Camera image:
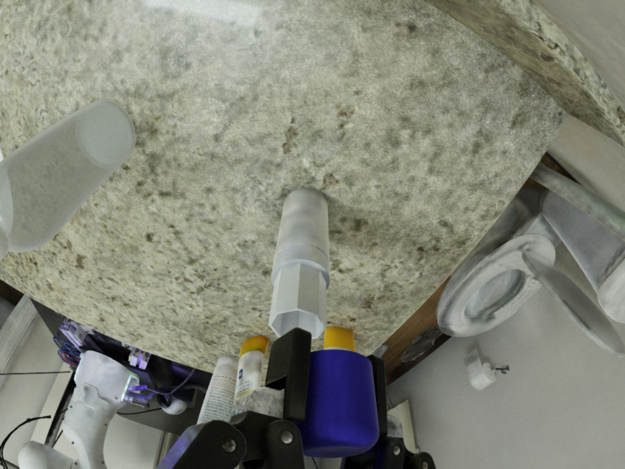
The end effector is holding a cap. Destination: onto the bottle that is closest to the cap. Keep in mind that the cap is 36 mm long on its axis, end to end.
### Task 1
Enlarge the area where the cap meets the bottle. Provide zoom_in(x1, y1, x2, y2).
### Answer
zoom_in(190, 189, 470, 469)
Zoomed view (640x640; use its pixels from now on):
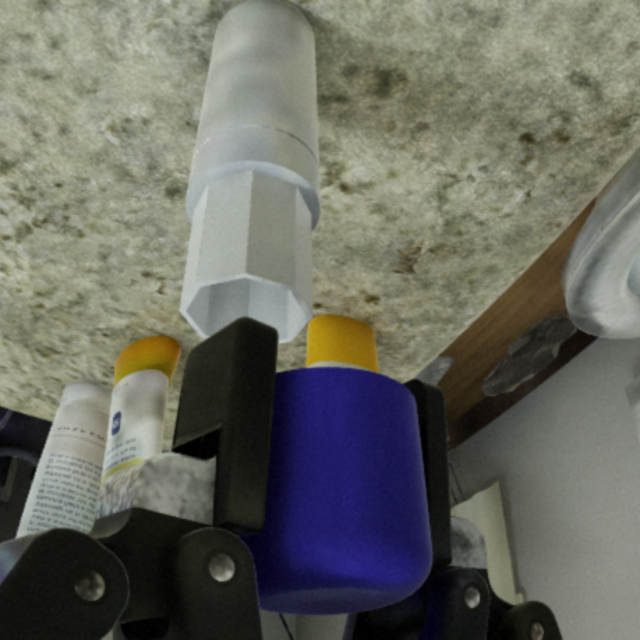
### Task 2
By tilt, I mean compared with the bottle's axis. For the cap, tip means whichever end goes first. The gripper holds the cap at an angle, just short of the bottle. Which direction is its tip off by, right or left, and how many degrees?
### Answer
Left, 2 degrees
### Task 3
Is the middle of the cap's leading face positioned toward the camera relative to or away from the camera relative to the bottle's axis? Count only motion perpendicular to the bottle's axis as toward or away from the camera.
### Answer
Toward
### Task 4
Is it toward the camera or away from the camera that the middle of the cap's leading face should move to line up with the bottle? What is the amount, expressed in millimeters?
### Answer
Away, 12.9 mm
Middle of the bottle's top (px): (246, 314)
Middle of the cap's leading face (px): (319, 416)
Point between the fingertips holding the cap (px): (321, 368)
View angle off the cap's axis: 63°
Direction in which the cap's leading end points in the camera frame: [0.00, -0.60, 0.80]
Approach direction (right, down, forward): [0.03, -0.61, 0.79]
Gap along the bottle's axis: 32.1 mm
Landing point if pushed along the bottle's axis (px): (318, 283)
